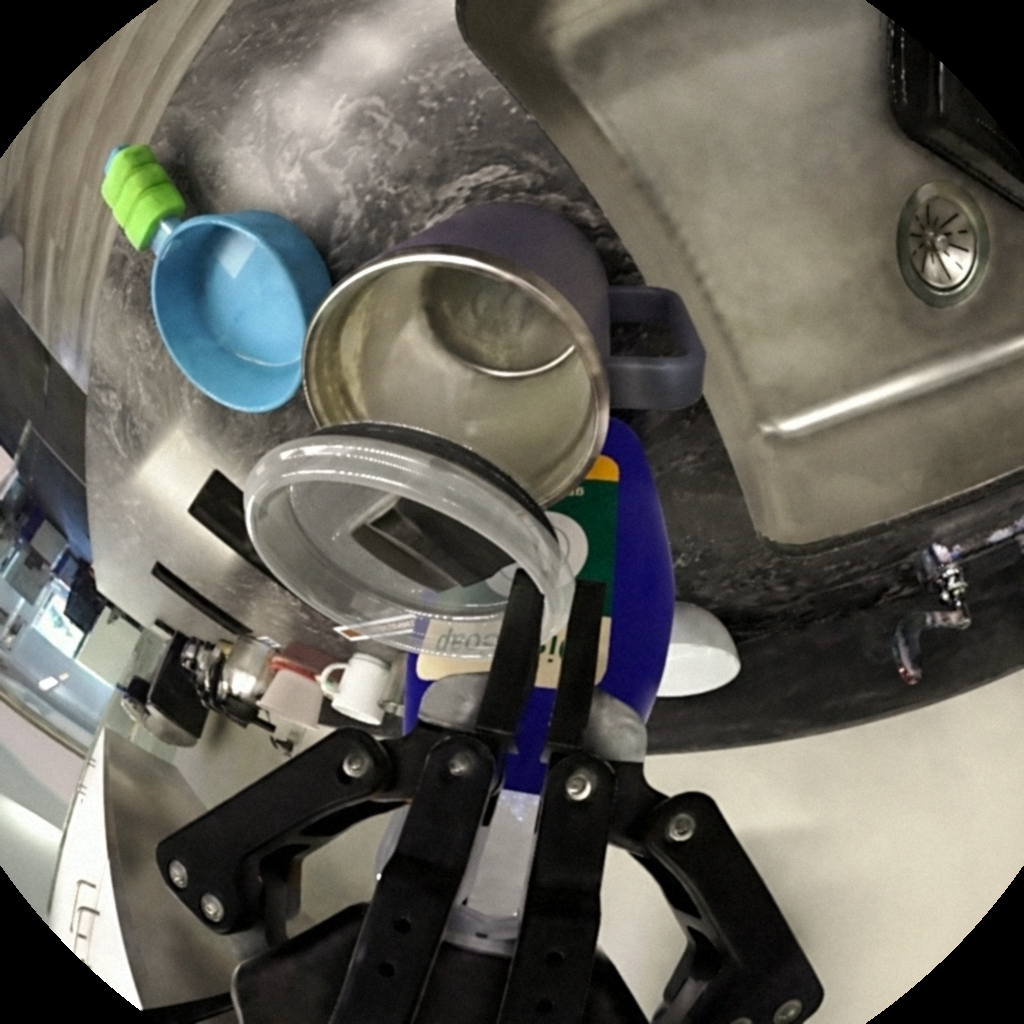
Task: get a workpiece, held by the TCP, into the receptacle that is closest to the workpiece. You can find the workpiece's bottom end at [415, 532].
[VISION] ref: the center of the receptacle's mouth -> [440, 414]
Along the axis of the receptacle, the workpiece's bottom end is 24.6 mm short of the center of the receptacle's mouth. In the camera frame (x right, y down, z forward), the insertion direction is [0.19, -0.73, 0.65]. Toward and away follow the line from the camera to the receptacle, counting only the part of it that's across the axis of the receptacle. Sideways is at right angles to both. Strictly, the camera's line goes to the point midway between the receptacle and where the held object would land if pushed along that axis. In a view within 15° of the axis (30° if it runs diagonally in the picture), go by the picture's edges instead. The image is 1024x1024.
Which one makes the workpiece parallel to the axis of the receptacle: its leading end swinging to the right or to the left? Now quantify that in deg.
1° right
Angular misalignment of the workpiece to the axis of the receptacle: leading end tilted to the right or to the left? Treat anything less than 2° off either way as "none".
none
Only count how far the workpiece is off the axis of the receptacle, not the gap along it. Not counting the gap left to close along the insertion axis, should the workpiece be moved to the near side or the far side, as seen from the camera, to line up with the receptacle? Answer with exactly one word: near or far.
near
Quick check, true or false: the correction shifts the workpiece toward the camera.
True
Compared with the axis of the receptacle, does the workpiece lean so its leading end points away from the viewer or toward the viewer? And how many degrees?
1° toward
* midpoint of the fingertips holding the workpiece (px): [558, 598]
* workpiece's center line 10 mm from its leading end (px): [403, 562]
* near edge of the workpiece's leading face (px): [465, 438]
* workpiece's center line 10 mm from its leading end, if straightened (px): [402, 561]
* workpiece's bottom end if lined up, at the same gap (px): [407, 475]
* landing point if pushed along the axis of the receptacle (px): [441, 471]
